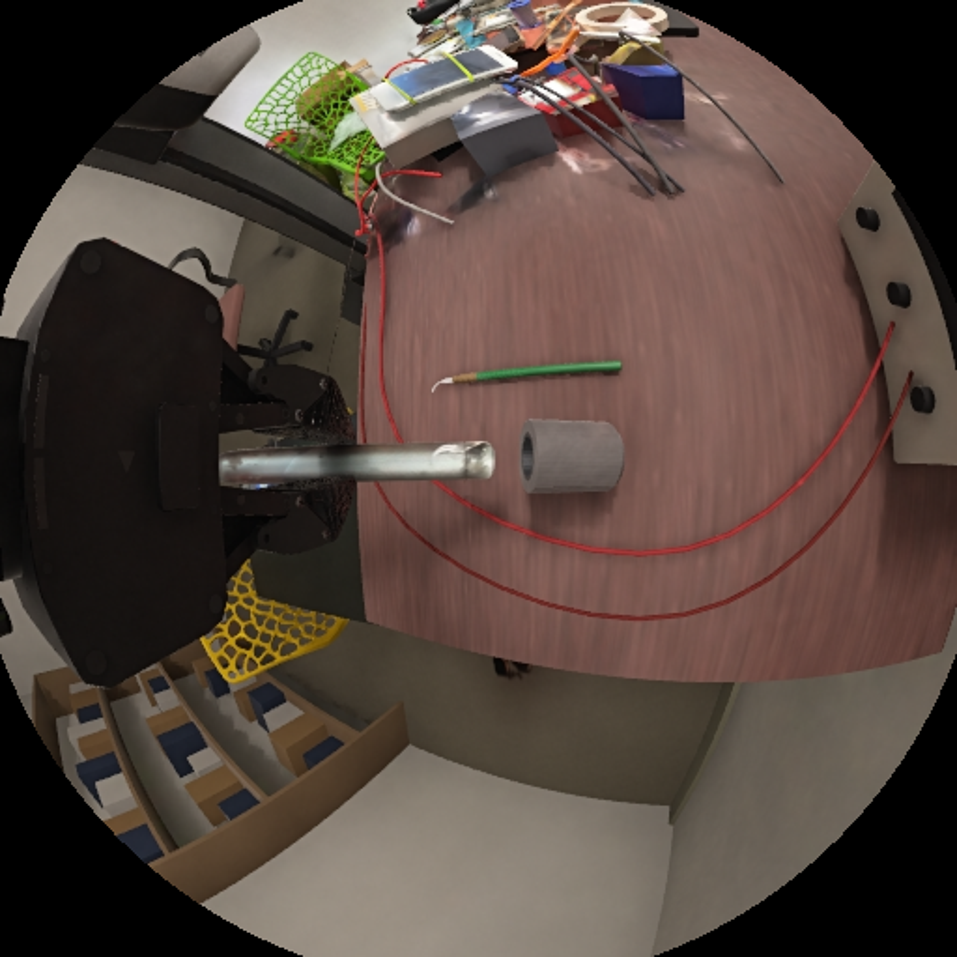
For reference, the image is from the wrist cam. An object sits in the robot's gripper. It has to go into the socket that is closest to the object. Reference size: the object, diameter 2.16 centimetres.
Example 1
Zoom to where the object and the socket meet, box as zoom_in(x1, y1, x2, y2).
zoom_in(330, 330, 560, 560)
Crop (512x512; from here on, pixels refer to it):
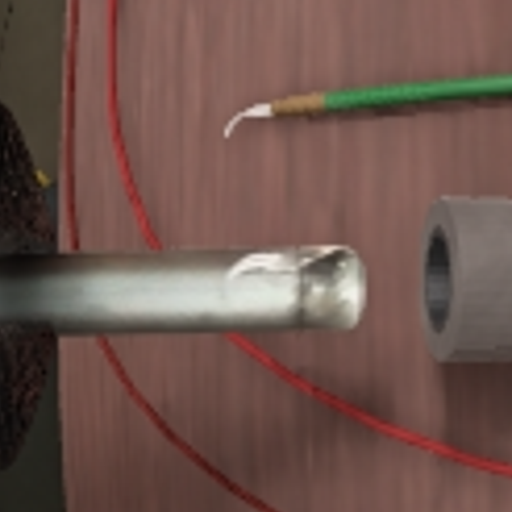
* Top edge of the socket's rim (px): [437, 234]

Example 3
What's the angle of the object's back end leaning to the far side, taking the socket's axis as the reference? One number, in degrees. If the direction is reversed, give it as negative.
-1

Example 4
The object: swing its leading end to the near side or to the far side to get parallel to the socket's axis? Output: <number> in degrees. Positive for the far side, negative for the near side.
-1
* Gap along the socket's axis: 18 mm
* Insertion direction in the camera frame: [0.99, -0.02, 0.12]
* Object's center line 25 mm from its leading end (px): [264, 289]

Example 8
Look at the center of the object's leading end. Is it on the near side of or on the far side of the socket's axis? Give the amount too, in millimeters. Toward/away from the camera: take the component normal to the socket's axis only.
Can't tell exactly from this view: somewhere between 5 mm to the far side and 22 mm to the far side. I'd look again from closer, or from another side.
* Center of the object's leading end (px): [360, 288]
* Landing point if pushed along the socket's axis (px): [427, 287]
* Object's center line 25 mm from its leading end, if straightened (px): [264, 289]

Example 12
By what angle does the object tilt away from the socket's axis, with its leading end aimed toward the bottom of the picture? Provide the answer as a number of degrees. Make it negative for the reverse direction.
0
